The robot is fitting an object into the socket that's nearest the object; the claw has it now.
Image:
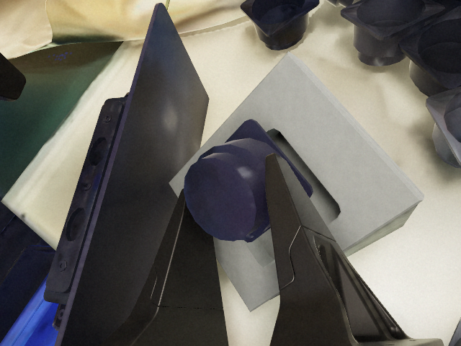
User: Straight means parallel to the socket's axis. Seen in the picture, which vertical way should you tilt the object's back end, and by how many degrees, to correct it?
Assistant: Up, 9°
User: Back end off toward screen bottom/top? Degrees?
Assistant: Toward screen bottom, 9°
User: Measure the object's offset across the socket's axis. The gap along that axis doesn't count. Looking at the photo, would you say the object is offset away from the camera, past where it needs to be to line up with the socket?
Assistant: Yes
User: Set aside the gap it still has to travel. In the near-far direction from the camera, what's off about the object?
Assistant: It's too far from the camera.
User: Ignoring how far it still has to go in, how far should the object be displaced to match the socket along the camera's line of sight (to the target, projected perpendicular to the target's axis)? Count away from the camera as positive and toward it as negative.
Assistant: -4.4 mm
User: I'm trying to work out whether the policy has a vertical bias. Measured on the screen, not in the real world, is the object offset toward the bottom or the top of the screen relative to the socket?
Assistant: Top
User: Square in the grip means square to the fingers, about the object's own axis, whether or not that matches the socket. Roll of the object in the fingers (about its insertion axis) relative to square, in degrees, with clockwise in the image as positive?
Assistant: -20°
